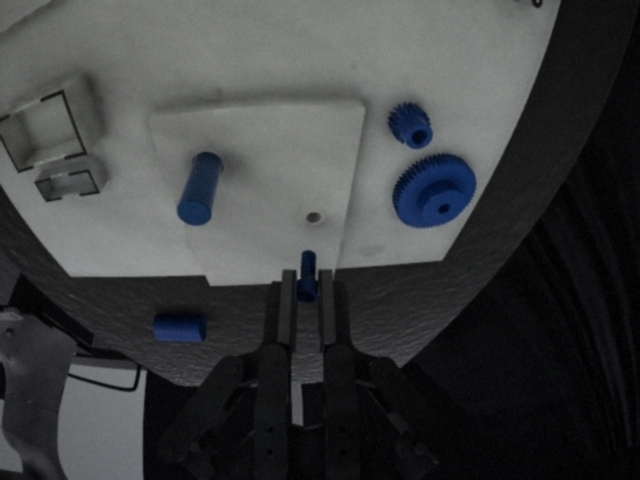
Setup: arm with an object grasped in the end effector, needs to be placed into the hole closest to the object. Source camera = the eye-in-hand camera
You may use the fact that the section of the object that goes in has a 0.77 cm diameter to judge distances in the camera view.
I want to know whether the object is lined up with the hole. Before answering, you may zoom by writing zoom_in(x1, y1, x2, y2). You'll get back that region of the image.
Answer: zoom_in(240, 200, 370, 330)
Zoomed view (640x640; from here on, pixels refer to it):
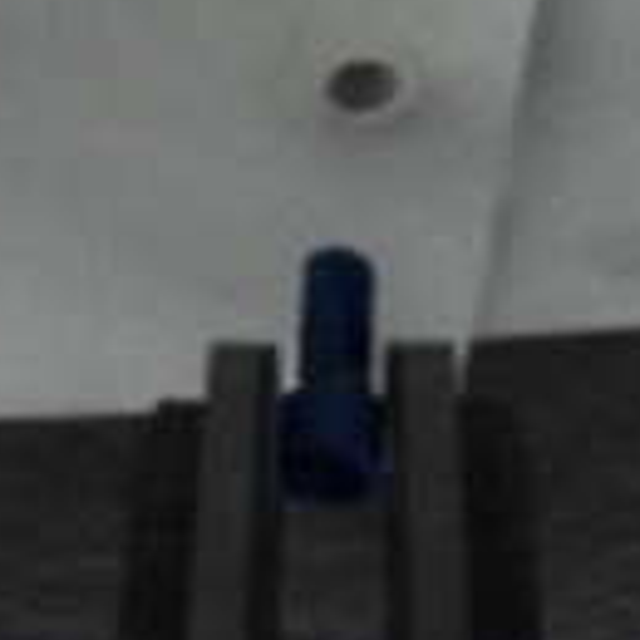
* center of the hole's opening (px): (363, 88)
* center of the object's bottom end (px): (338, 267)
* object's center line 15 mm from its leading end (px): (334, 381)
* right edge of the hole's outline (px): (398, 83)
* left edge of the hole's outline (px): (327, 93)
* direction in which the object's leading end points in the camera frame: [0.01, -0.75, 0.66]
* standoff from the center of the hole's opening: 29.8 mm
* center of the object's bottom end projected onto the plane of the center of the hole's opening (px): (316, 76)

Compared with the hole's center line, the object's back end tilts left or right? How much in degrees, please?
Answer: 7° left

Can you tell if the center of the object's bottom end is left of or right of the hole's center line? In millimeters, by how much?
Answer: 5.6 mm left

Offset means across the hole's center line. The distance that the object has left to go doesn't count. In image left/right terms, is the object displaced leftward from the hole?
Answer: Yes

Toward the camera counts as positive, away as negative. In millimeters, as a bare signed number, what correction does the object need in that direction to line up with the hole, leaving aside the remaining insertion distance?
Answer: -3.3

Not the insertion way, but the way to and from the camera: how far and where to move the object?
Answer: 3.3 mm farther from the camera
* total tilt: 7°
